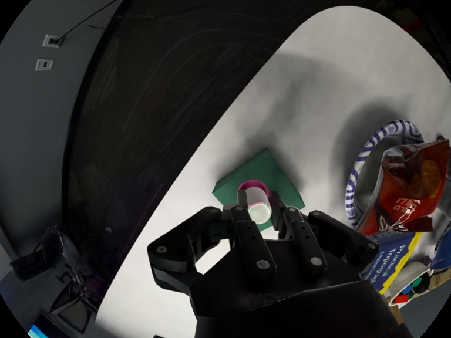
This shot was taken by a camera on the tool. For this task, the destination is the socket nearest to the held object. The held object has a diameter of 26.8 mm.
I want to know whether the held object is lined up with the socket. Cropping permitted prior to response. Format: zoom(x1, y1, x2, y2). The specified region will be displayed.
zoom(210, 150, 310, 250)
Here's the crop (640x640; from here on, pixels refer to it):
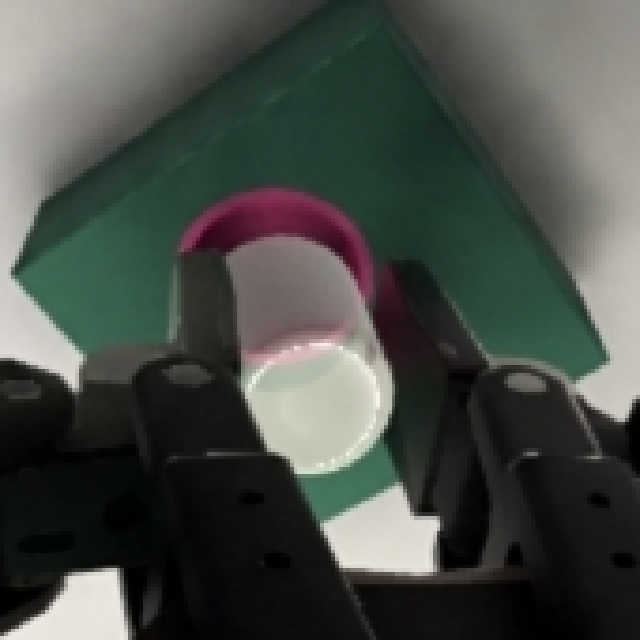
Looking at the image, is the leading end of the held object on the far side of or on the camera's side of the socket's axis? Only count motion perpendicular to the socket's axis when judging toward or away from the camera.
Far side
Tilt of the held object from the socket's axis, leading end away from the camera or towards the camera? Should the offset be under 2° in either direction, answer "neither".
Away
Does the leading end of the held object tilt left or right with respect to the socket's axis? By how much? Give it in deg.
7.7° left
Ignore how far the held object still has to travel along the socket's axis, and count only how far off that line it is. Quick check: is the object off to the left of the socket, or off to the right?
It's off to the right.
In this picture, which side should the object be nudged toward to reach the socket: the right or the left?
It should be nudged toward the left.
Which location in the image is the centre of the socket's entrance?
[272, 280]
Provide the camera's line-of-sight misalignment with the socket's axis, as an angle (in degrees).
29.1
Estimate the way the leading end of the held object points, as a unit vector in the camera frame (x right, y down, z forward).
[0.02, -0.18, 0.98]
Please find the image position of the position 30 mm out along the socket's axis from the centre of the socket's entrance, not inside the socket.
[271, 384]
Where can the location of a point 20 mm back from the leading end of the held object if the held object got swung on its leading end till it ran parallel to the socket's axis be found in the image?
[278, 384]
